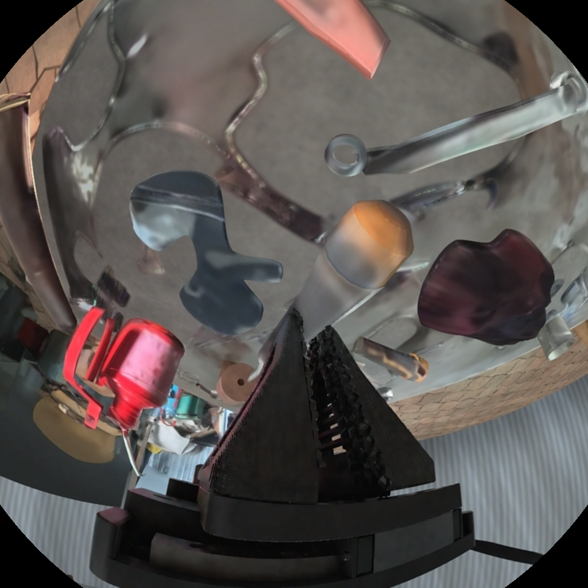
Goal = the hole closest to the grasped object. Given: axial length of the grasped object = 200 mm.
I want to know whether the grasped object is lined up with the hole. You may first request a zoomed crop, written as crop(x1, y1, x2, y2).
crop(190, 330, 290, 430)
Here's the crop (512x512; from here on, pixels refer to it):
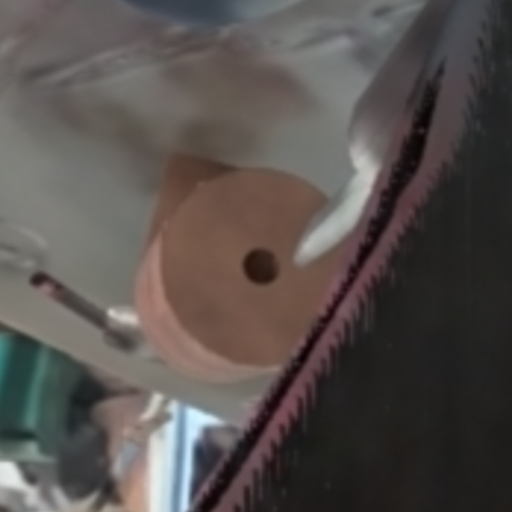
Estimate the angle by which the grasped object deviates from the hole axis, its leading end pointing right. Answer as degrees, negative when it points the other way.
-1
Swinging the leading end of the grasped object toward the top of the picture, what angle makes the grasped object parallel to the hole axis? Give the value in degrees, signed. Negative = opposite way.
5
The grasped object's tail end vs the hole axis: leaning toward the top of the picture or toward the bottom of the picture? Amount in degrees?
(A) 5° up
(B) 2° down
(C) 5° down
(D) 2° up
A
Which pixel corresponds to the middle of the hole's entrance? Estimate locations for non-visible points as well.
(261, 266)
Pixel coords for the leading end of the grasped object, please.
(299, 259)
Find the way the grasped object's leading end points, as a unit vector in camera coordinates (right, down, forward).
[-0.37, 0.52, 0.76]
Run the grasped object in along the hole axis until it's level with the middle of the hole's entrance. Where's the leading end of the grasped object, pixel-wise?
(280, 272)
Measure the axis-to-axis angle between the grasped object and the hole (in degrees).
5°
